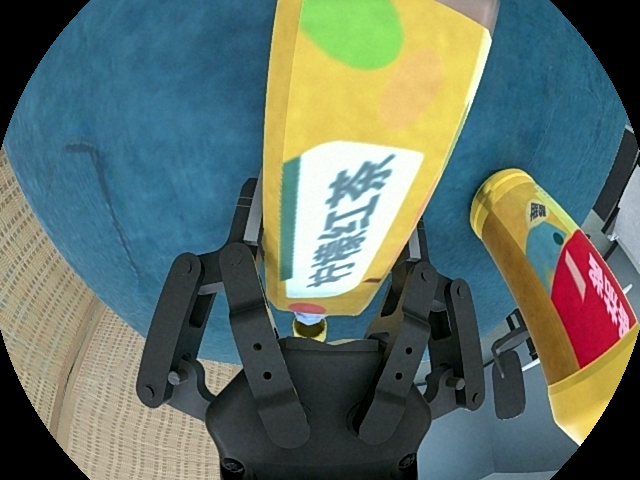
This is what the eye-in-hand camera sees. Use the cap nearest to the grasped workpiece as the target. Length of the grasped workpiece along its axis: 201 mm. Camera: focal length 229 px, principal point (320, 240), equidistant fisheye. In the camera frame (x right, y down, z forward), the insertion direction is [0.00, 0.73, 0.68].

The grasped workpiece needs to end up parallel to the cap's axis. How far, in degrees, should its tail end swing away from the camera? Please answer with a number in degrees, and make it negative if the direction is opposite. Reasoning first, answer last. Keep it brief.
Leading end at (308, 311)
50 mm back along its center line: (318, 274)
If it were straight, that would be at (305, 270)
The difference has a component of 3.5 px towards the camera
At about 1.28 px/mm, that's 3.5 / 1.28 = 2.7 mm
Its tail end leans asin(2.7 / 50) = 3° that way, so its leading end points away from the camera
Answer: 3

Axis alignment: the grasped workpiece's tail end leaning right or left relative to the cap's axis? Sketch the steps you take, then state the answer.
Leading end at (308, 311)
50 mm back along its center line: (318, 274)
If it were straight, that would be at (305, 270)
The difference has a component of 12.1 px right
At about 1.66 px/mm, that's 12.1 / 1.66 = 7.3 mm
Its tail end leans asin(7.3 / 50) = 8° that way, so its leading end points left
Answer: right

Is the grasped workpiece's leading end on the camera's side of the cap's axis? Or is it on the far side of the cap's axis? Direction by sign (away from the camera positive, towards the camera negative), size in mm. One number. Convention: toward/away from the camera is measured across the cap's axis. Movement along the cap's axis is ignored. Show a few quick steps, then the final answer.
Leading end at (308, 311), cap at (309, 324)
Gap along the axis ≈ 21.3 mm
Pushed straight in, it lands at (309, 323)
Its miss has a component of 0.6 px away from the camera
Scale that way ≈ 1.03 px/mm
Offset = 0.6 / 1.03 = 0.6 mm
Answer: 0.6
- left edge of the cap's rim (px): (294, 325)
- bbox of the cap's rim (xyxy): [294, 311, 324, 337]
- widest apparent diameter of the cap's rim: 30 px
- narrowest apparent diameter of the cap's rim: 26 px
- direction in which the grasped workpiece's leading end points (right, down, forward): [-0.15, 0.70, 0.70]
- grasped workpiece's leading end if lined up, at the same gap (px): (308, 312)
